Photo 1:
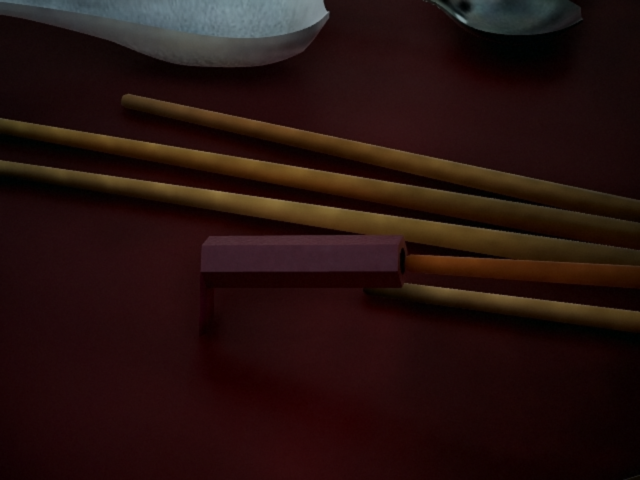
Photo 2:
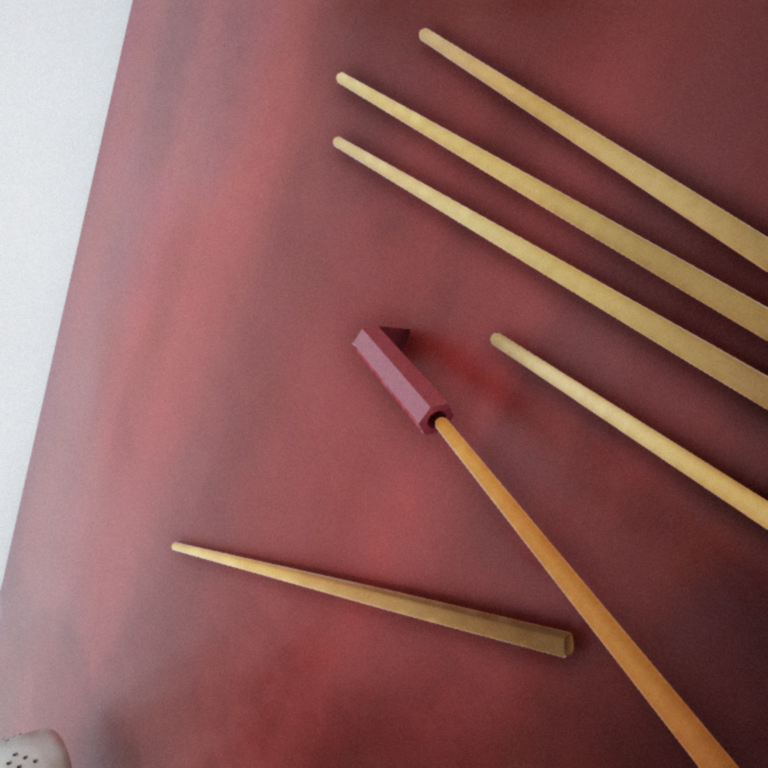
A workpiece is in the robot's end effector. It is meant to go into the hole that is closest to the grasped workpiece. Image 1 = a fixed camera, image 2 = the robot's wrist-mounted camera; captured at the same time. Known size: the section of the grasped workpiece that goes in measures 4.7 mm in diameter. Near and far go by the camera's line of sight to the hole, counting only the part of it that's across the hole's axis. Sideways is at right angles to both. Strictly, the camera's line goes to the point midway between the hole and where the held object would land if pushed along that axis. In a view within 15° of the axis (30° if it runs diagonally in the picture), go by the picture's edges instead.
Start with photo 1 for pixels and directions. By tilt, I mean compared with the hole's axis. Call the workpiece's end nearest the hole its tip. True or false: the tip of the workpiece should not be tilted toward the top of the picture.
True
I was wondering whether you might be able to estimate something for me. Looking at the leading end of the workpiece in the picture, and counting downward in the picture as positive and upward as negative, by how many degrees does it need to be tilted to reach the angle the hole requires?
+4°
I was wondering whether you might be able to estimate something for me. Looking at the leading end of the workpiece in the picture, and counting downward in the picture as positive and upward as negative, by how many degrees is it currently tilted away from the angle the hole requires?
-4°
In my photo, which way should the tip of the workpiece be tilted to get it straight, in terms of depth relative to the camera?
Toward the camera
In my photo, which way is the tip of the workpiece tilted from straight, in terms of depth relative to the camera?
Away from the camera
